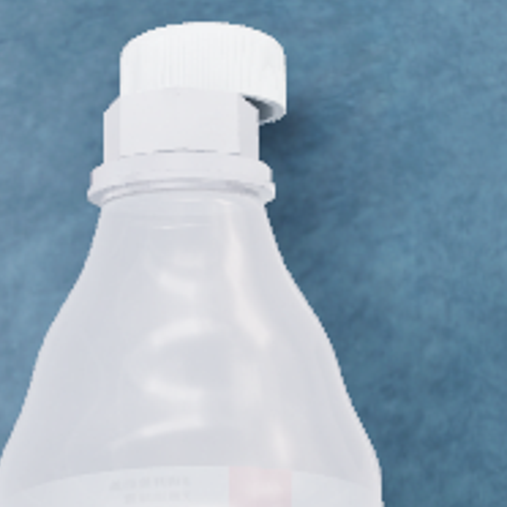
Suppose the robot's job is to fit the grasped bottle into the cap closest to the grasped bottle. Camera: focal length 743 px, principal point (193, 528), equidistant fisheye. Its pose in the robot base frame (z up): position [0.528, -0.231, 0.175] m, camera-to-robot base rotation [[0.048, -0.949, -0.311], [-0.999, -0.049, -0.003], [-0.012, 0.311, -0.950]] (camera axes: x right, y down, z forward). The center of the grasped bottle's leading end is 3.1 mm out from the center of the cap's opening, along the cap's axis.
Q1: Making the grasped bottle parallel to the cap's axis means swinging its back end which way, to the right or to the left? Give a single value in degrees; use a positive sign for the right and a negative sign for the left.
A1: 0

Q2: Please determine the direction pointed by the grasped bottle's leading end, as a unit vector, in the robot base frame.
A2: [1.00, 0.06, -0.06]

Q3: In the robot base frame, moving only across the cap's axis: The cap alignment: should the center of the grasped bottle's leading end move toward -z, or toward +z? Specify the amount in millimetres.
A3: Can't tell exactly from this view: probably between 17.0 mm -z and 7.0 mm -z. I'd look again from closer, or from another side.

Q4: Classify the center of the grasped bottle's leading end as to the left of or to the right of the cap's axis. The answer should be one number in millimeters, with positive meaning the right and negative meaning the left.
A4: -4.2

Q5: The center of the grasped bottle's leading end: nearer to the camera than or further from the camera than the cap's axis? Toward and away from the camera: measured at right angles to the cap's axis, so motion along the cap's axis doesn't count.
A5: nearer

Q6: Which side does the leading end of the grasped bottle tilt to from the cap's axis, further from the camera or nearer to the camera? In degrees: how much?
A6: 3° further

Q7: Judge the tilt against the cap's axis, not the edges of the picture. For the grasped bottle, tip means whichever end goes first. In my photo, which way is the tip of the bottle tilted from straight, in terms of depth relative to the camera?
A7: Away from the camera

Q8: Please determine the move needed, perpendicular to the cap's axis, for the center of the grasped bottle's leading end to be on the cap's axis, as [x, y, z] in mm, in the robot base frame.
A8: [0.3, -4.1, -15.0]
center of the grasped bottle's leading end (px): (180, 109)
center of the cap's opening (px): (203, 112)
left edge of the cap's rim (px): (131, 114)
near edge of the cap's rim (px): (204, 94)
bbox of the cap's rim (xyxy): [131, 94, 275, 127]
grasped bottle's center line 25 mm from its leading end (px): (182, 247)
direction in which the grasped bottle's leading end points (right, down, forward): [-0.02, -0.97, -0.26]
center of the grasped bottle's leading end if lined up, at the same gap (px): (203, 127)
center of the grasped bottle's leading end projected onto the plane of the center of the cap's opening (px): (179, 93)
